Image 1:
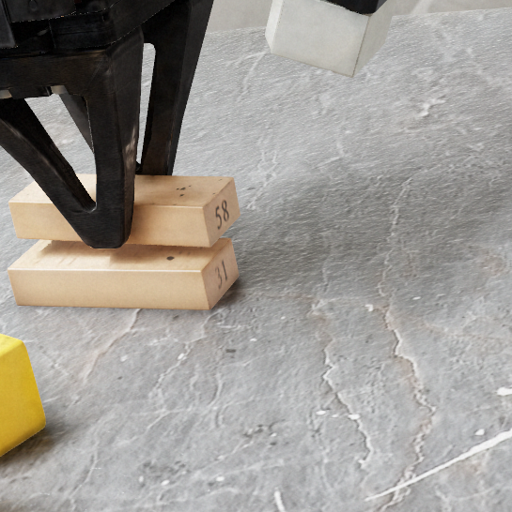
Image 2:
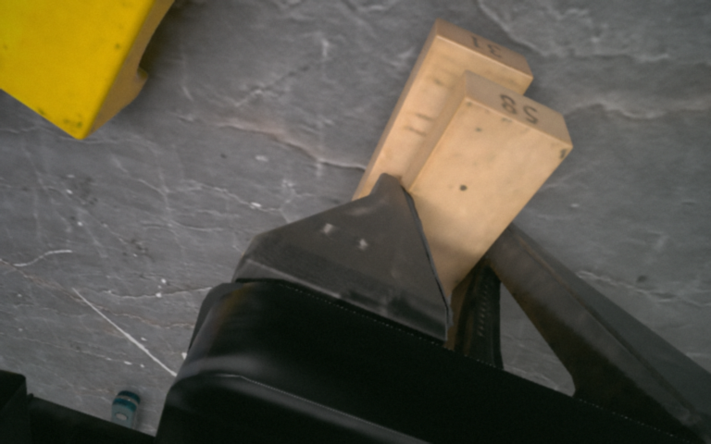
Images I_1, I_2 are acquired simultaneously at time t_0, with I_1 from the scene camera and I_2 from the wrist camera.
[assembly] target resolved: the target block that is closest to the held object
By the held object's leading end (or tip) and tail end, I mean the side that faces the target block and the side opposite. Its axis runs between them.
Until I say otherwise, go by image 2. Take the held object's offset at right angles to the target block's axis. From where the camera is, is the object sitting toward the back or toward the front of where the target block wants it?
back
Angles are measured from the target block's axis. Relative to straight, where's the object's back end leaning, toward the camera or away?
It's leaning away from the camera.
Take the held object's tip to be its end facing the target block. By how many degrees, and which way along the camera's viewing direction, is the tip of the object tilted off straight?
1.8° toward the camera
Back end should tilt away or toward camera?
toward
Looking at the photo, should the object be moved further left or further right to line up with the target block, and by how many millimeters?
Further left, 5.4 mm
